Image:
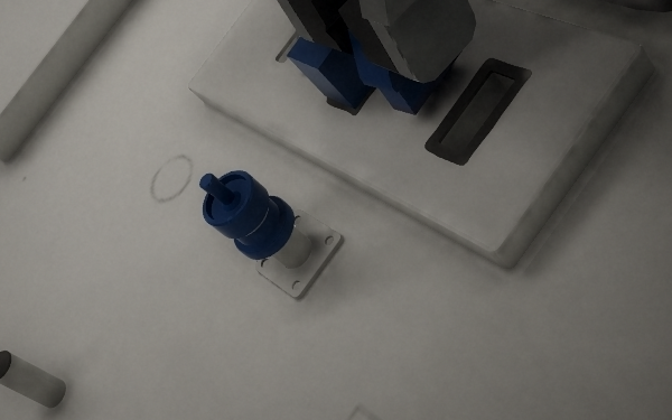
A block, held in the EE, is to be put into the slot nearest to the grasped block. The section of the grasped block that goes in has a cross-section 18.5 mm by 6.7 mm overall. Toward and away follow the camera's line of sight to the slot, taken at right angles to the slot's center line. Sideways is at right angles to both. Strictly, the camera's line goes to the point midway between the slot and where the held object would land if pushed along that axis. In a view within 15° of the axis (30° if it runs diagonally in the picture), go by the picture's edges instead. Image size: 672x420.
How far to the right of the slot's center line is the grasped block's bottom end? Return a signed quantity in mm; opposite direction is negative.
-3.4

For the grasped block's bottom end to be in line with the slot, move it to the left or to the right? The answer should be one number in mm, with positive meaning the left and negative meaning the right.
-3.4

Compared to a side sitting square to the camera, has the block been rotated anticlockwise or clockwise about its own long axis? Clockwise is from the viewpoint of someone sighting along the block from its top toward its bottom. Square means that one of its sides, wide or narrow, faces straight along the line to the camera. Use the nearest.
anticlockwise

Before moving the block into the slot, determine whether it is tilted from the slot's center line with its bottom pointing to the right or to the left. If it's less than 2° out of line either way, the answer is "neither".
left

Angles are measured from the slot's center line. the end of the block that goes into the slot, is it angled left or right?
left

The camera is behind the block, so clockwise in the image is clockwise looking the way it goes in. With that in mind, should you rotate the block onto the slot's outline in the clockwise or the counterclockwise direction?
Rotate it in the clockwise direction.

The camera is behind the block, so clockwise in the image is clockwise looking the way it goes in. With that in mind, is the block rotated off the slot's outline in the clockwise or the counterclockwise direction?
It's rotated off in the counterclockwise direction.

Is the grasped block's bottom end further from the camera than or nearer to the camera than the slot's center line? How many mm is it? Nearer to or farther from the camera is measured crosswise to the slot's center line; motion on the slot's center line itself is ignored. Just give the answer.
further, 13.1 mm

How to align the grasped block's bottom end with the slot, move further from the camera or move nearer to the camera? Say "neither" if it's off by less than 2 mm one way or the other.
nearer

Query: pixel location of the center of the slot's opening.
(476, 110)

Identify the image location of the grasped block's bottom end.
(428, 79)

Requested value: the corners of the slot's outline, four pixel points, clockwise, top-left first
(490, 69), (516, 78), (461, 154), (437, 142)

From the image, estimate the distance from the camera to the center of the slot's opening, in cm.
22.6 cm

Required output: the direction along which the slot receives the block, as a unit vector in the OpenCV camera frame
[0.57, 0.49, 0.66]

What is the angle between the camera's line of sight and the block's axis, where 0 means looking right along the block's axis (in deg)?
49°

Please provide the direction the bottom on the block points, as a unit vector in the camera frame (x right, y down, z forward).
[0.52, 0.57, 0.64]

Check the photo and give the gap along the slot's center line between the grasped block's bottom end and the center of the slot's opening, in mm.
3.6 mm

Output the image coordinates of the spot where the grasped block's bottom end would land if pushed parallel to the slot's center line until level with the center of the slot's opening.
(436, 88)
